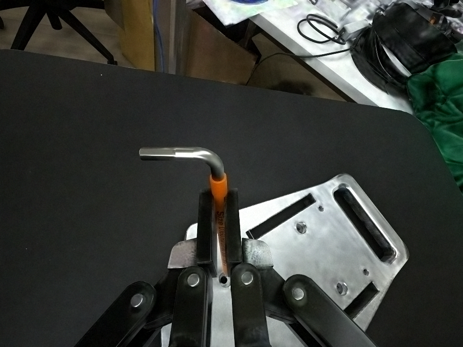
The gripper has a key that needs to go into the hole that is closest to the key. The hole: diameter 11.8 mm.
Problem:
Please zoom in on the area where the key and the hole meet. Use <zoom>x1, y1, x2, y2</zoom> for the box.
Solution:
<zoom>190, 230, 290, 330</zoom>
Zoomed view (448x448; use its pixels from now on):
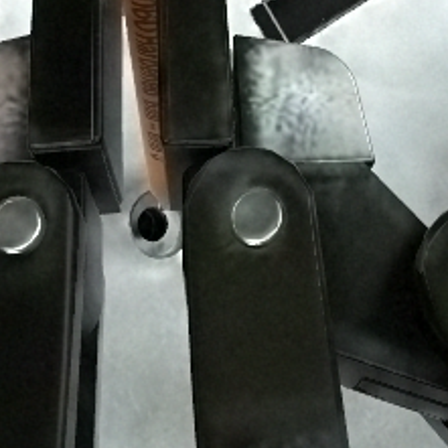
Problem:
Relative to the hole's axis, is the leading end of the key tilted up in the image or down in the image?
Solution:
down
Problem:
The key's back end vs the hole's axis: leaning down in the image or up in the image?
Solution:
up
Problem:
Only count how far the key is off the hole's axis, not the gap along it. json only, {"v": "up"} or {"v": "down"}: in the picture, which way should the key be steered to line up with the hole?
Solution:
{"v": "down"}
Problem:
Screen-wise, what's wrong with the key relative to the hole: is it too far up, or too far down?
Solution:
It's too far up on the screen.
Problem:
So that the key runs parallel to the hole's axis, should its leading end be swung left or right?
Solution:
left
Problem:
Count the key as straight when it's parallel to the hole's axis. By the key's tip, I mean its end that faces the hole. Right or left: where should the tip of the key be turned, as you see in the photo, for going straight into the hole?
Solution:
left
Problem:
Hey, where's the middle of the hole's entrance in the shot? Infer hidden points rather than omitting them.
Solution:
(160, 223)
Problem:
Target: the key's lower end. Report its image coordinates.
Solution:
(170, 200)
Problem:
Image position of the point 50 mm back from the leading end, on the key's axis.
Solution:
(160, 105)
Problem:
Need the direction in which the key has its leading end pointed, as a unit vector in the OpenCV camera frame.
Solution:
[0.02, 0.64, 0.77]
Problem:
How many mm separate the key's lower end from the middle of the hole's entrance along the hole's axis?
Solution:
Can't tell exactly from nearly end-on: about 0 to 7 mm. A look from the side would help.
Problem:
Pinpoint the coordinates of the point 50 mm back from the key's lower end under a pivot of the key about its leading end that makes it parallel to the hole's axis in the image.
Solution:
(245, 182)
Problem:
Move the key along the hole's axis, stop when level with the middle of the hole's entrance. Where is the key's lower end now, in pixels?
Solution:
(166, 201)
